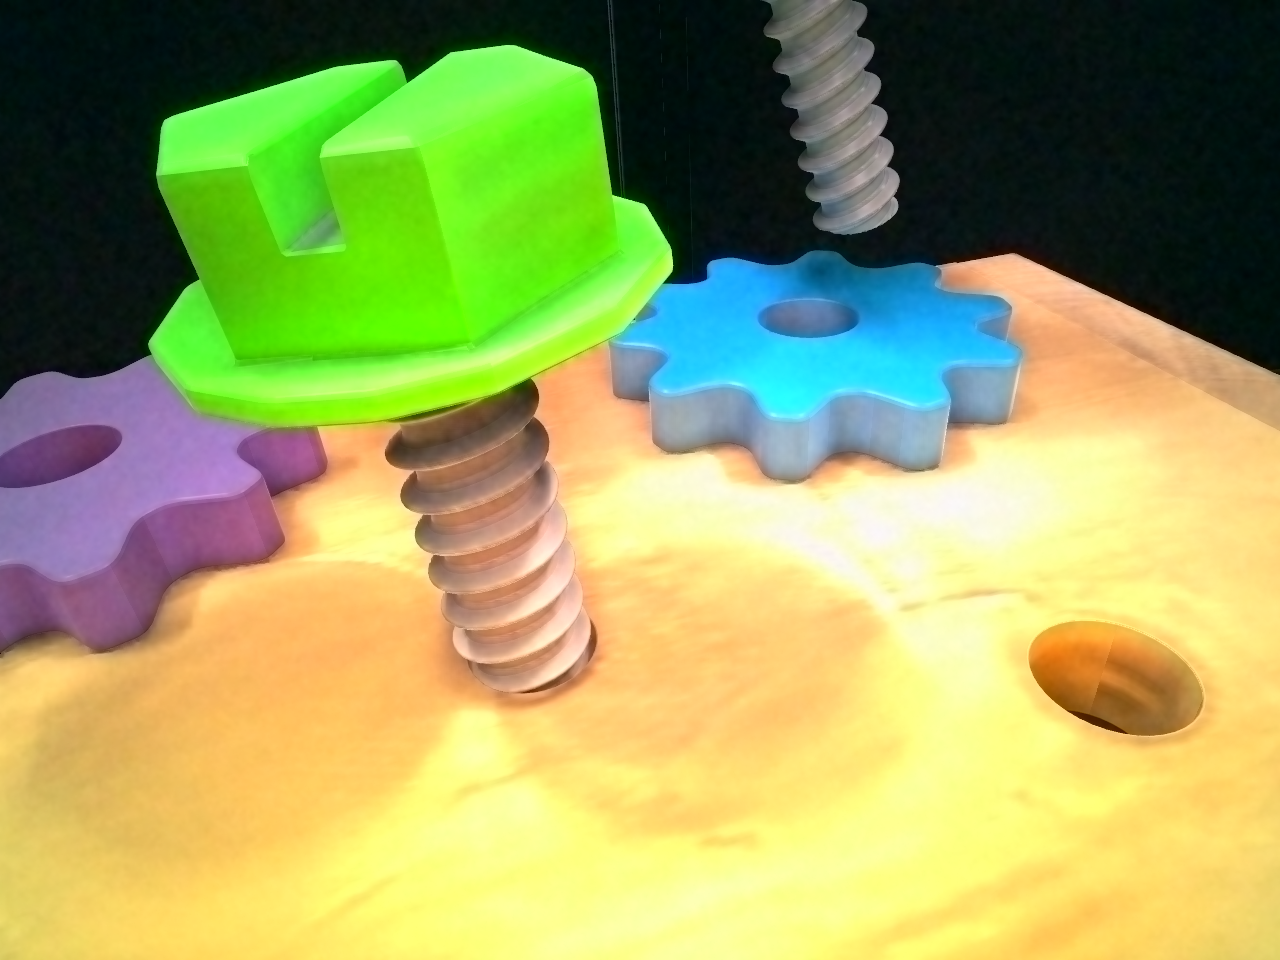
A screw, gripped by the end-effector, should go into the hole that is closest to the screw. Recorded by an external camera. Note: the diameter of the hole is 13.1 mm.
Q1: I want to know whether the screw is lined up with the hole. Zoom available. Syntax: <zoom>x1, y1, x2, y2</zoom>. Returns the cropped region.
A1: <zoom>600, 0, 1090, 490</zoom>
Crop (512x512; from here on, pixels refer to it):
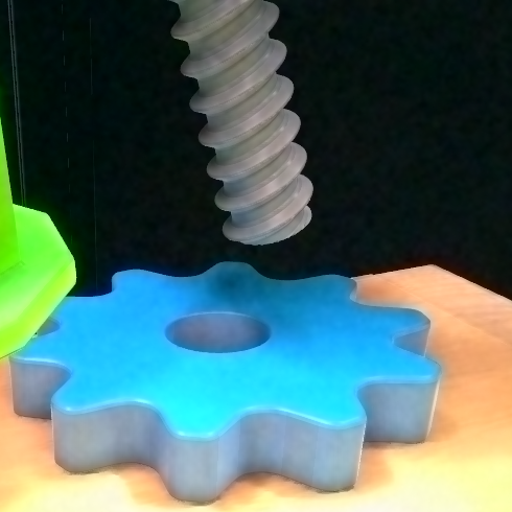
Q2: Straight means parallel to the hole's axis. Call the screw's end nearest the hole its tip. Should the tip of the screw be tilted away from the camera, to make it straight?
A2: No
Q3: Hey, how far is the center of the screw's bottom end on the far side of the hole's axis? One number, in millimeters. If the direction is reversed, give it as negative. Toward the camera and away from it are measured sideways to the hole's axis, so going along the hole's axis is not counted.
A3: 5.7
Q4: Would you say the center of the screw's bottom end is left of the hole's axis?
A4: no
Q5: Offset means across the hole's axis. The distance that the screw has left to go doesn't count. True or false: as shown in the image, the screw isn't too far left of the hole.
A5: True
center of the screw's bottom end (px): [267, 228]
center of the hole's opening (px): [217, 330]
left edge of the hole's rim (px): [164, 329]
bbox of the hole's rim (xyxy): [165, 311, 270, 352]
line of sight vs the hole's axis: 67°
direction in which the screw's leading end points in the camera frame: [0.35, 0.73, 0.58]
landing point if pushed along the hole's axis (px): [261, 314]
